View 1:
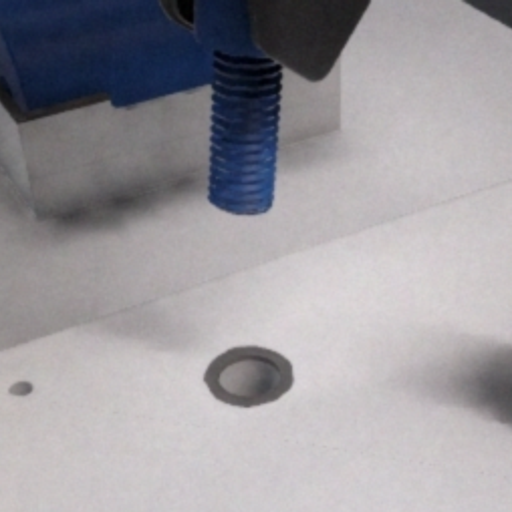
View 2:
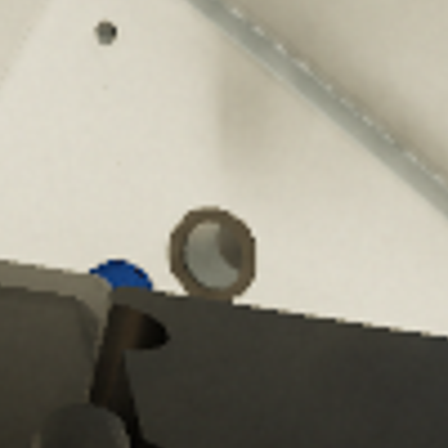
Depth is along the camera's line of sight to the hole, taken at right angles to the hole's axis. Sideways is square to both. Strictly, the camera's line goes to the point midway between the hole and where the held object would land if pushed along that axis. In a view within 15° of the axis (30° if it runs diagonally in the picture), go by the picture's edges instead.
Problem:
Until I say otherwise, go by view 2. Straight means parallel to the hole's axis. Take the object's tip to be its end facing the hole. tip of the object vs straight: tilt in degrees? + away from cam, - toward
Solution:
+8°
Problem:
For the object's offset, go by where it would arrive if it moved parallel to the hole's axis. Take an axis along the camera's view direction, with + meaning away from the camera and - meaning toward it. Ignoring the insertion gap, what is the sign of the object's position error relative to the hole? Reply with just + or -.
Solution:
-
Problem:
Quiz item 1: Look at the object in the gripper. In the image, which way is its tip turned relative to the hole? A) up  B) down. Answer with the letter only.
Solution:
A
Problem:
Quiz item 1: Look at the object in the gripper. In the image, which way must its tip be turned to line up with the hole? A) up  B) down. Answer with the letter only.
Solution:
B
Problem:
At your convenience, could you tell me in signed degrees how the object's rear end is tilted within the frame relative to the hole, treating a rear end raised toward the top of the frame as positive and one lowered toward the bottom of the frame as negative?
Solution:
-6°
